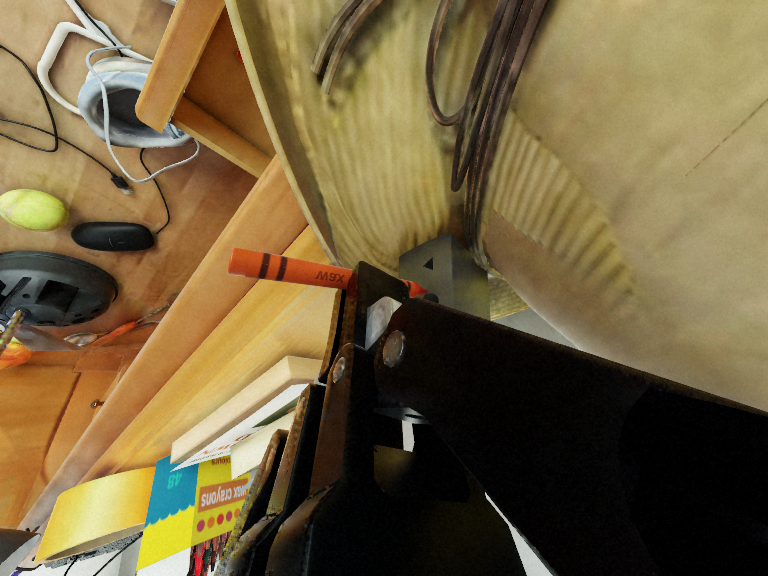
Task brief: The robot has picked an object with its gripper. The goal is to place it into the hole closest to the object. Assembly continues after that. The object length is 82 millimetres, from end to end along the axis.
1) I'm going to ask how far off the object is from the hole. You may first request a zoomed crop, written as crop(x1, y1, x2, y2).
crop(360, 230, 460, 330)
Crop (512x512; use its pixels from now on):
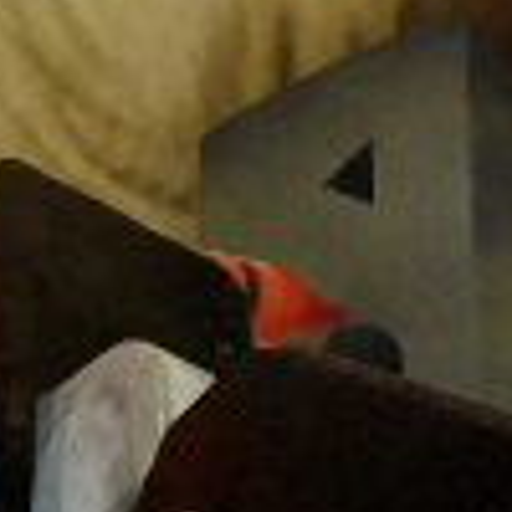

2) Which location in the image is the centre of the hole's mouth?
(358, 367)

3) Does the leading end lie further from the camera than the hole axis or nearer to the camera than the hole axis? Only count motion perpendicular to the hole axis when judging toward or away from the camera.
Further

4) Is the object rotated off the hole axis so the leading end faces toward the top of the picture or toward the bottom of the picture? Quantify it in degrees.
3° up

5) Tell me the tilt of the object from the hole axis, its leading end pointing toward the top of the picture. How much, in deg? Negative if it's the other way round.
3

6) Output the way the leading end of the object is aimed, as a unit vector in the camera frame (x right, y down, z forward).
[0.74, 0.11, 0.67]

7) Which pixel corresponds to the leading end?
(337, 317)

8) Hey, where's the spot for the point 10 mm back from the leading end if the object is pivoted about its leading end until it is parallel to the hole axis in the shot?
(267, 300)

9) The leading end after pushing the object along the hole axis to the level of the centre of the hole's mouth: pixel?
(347, 319)
